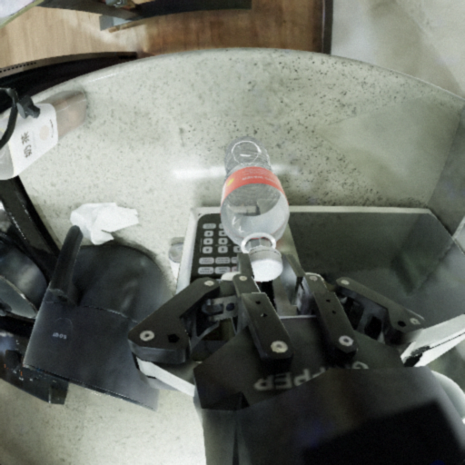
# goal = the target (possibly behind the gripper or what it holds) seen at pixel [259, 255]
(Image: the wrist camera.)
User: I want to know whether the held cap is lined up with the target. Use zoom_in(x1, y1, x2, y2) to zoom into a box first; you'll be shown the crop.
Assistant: zoom_in(210, 190, 310, 290)
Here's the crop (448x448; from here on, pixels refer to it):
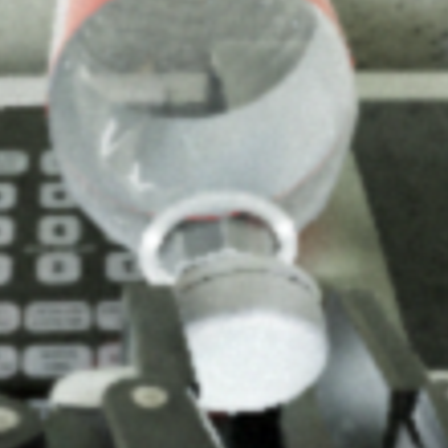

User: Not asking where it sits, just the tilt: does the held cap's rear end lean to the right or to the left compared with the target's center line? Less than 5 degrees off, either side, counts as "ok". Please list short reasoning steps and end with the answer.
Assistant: Leading end at [238, 311]
10 mm back along its center line: [245, 358]
If it were straight, that would be at [245, 357]
The difference has a component of 0.1 px to the right
At about 6.2 px/mm, that's 0.1 / 6.2 = 0.0 mm
Its rear end leans asin(0.0 / 10) = 0° that way
So: ok

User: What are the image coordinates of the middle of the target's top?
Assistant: [222, 295]

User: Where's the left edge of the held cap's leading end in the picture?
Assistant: [155, 322]

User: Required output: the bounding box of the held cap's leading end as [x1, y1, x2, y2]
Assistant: [156, 252, 320, 363]

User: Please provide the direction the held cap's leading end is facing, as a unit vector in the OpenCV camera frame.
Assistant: [-0.02, -0.68, 0.73]

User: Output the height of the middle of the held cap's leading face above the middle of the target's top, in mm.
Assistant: 6.6

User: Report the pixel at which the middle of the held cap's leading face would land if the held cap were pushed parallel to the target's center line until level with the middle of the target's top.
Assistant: [234, 282]
